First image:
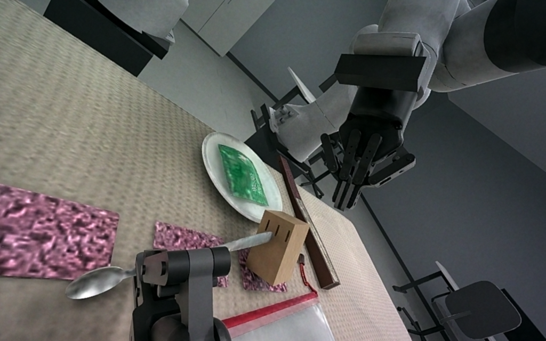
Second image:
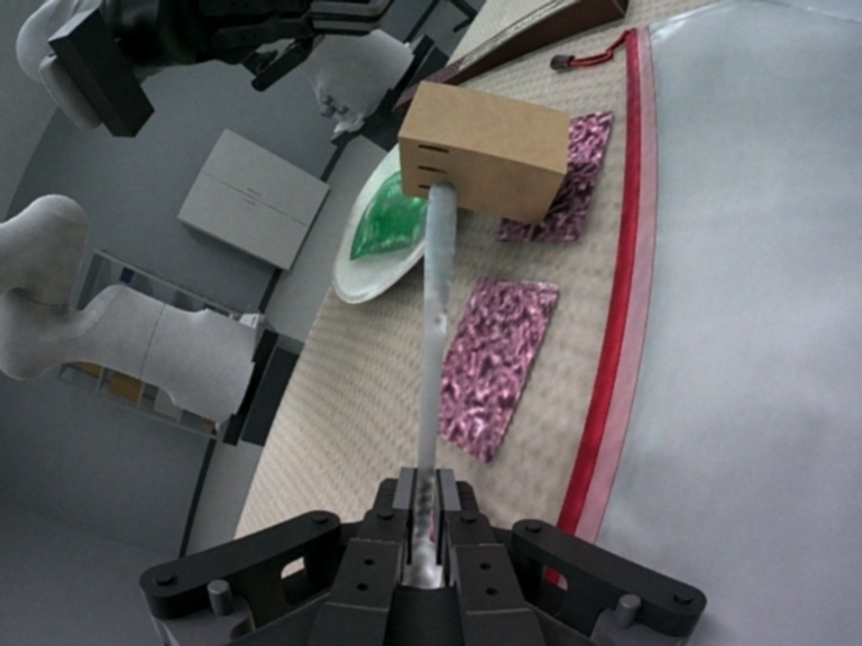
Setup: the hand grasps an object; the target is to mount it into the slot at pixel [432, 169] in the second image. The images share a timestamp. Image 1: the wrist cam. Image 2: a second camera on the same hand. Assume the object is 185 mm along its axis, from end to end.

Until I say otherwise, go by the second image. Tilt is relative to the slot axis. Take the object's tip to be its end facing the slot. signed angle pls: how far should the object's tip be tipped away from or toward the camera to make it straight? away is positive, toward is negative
+2°

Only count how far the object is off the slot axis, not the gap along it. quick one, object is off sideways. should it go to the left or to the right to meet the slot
to the left

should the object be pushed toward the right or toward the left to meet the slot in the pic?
toward the left

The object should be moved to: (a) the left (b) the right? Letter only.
a

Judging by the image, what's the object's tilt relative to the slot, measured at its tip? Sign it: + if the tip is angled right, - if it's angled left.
-11°
